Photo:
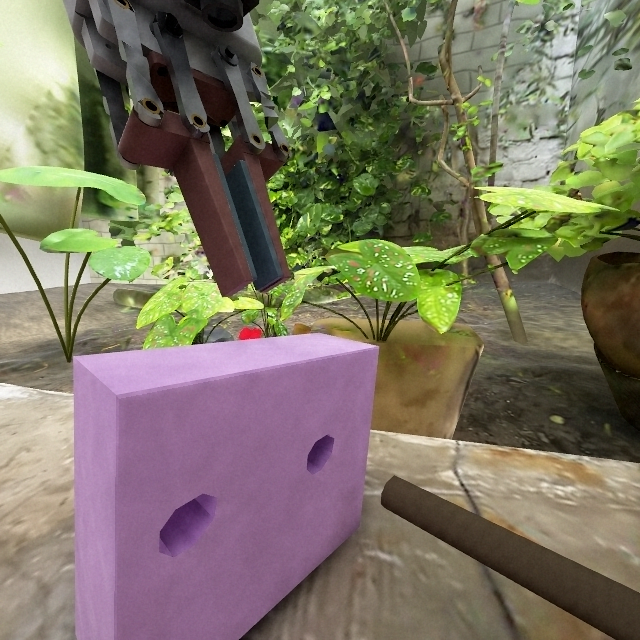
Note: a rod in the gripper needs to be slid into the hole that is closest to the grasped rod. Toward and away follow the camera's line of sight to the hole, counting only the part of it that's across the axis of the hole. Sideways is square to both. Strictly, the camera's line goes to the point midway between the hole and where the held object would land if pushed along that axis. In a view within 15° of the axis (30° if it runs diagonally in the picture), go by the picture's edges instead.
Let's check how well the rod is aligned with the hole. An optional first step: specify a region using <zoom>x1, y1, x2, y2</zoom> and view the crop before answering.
<zoom>230, 340, 530, 640</zoom>
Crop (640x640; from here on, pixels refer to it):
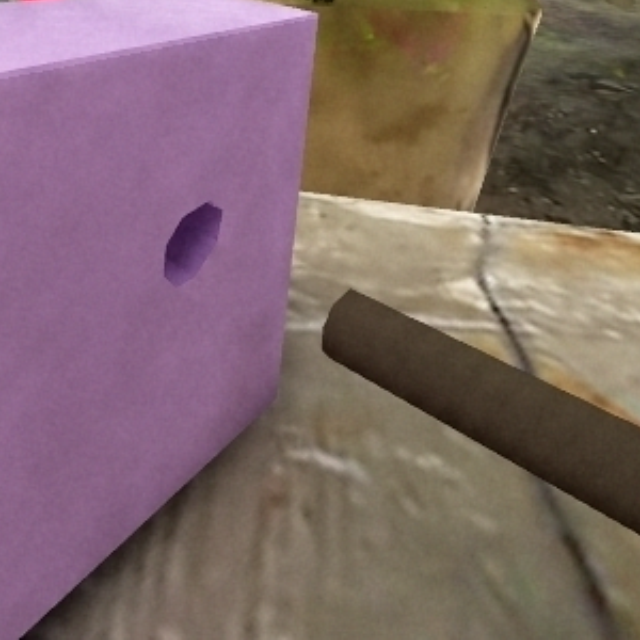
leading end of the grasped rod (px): (341, 321)
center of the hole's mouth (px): (194, 242)
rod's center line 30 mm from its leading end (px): (534, 422)
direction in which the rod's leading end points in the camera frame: [-0.72, -0.09, 0.69]
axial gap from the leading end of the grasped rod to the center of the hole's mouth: 32 mm
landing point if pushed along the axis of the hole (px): (195, 241)

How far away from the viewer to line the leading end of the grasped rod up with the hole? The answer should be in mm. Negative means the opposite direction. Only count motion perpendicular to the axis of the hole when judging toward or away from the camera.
0

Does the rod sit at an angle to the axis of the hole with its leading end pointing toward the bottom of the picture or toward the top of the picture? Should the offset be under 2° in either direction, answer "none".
none

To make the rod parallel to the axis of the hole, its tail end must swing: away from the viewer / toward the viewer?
away

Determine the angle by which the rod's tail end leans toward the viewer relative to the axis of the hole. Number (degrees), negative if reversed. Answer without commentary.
4
